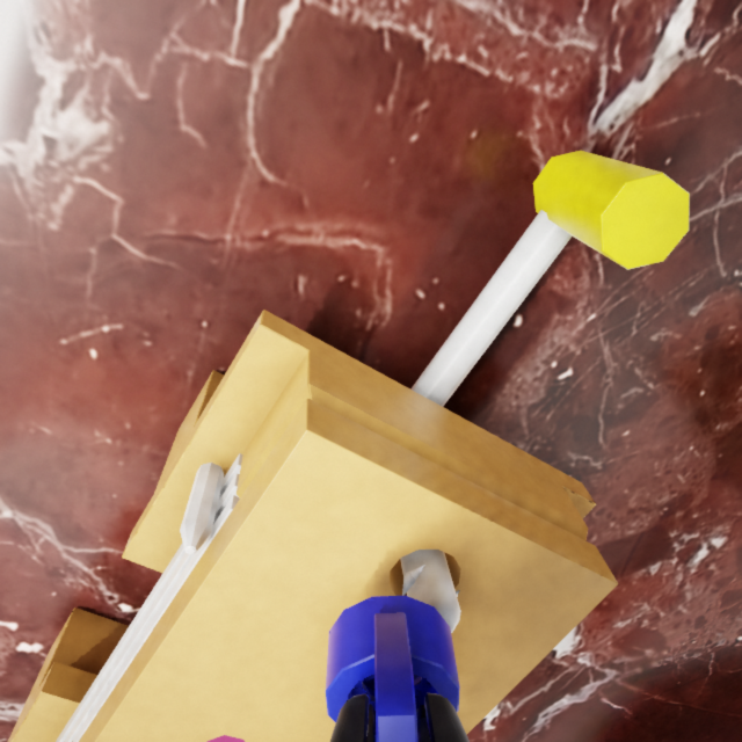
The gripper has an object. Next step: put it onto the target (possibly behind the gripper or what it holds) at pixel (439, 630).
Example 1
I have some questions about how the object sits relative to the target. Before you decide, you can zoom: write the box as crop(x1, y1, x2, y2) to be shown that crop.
crop(260, 502, 500, 742)
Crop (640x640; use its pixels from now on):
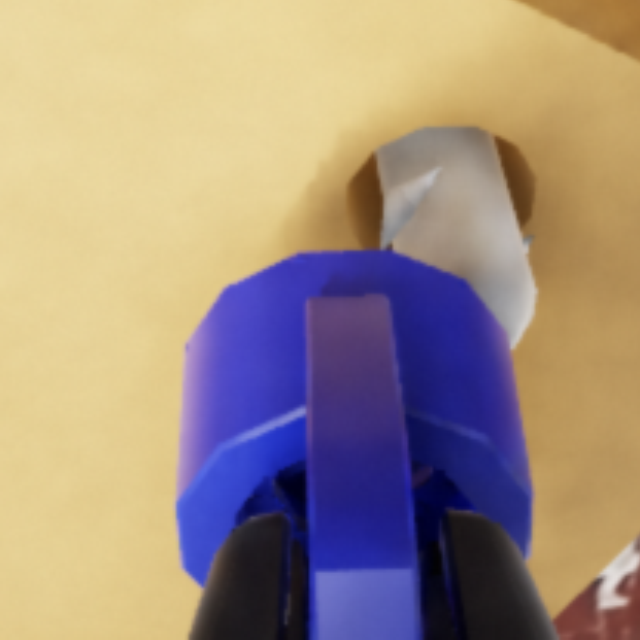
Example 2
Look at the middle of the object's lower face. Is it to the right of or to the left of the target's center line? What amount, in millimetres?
9.0 mm left
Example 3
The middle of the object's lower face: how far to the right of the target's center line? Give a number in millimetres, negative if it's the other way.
-9.0
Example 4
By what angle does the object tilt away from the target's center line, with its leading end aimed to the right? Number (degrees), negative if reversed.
4
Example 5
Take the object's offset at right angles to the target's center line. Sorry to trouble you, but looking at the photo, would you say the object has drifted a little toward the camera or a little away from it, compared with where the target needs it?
toward
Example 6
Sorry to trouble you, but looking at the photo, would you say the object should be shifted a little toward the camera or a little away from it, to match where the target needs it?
away
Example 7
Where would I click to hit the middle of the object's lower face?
(347, 363)
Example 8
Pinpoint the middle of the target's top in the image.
(479, 341)
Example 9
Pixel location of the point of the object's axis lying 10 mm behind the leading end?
(353, 499)
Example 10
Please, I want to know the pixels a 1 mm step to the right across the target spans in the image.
14.7
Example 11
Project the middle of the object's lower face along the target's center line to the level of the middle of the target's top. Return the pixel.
(343, 337)
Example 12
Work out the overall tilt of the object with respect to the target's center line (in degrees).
4
